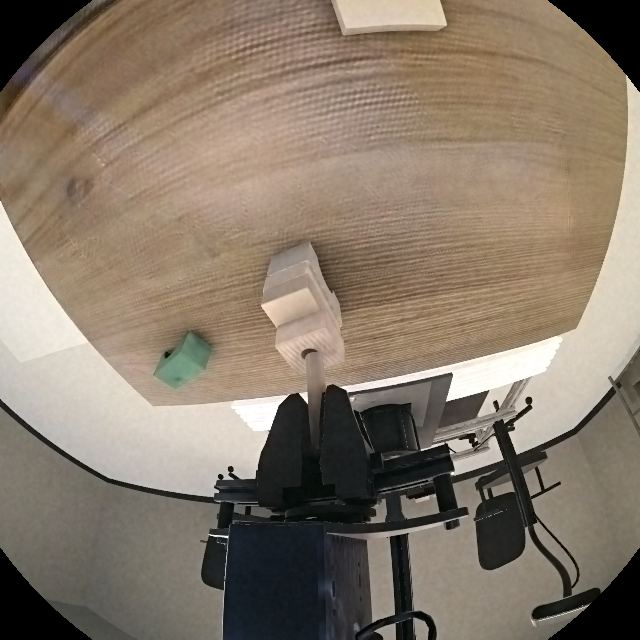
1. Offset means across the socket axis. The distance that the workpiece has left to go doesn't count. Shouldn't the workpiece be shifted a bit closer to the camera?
No
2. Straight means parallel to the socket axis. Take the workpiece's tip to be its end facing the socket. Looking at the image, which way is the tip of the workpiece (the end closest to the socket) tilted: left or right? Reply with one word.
left
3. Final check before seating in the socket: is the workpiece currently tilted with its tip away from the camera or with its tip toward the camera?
It is tilted with its tip 7° toward the camera.
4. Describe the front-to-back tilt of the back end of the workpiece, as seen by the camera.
Leaning away from the camera
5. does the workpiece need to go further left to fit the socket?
yes
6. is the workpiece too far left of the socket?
no
